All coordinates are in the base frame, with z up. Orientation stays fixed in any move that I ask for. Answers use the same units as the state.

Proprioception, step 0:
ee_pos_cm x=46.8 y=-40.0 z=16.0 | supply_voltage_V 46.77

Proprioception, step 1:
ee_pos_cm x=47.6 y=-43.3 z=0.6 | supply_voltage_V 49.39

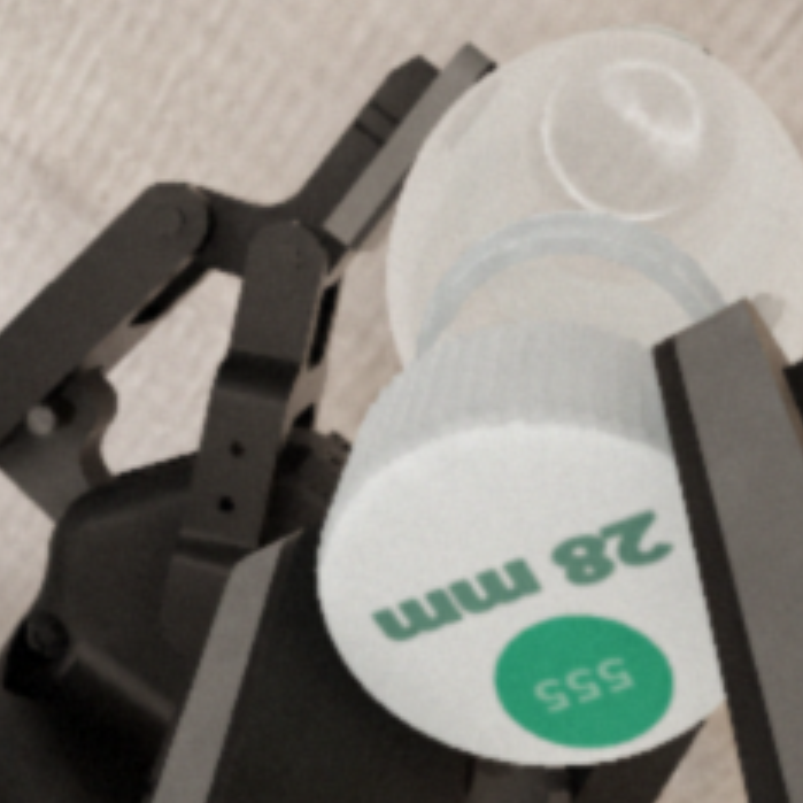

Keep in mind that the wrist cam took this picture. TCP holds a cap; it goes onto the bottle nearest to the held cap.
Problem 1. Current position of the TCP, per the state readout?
x=47.6 y=-43.3 z=0.6

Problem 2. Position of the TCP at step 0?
x=46.8 y=-40.0 z=16.0

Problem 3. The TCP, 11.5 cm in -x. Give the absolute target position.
x=36.1 y=-43.3 z=0.6
